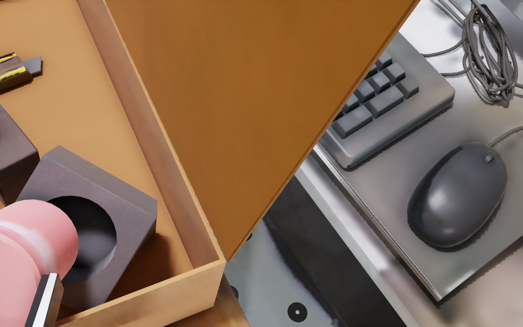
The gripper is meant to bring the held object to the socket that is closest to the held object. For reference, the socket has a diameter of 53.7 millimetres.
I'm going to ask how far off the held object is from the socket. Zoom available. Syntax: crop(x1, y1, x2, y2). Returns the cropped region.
crop(0, 157, 170, 327)
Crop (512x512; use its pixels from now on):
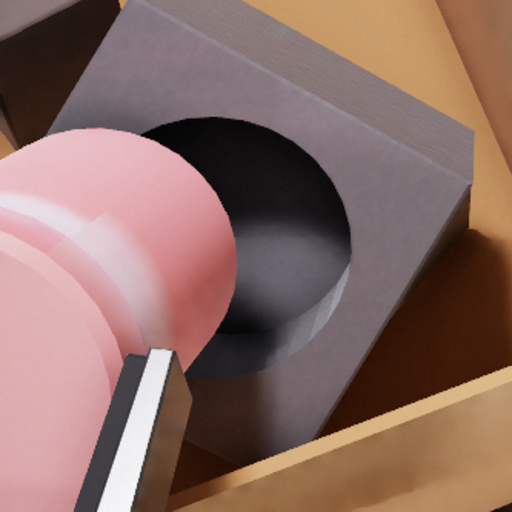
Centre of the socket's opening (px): (212, 249)
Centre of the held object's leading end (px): (101, 258)
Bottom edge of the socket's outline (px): (218, 379)
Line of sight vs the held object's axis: 26°
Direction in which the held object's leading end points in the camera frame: [-0.05, -0.16, 0.99]
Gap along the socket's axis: 4.5 mm
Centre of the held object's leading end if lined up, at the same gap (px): (208, 255)
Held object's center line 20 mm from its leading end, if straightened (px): (77, 289)
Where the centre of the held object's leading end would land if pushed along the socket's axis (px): (106, 252)
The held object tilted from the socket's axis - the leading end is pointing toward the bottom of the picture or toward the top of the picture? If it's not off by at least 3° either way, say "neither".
neither
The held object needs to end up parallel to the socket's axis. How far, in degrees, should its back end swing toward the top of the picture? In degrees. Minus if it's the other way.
+1
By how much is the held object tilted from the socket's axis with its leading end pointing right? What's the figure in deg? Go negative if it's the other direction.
+8
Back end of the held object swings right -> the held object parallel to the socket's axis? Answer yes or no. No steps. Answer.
Yes
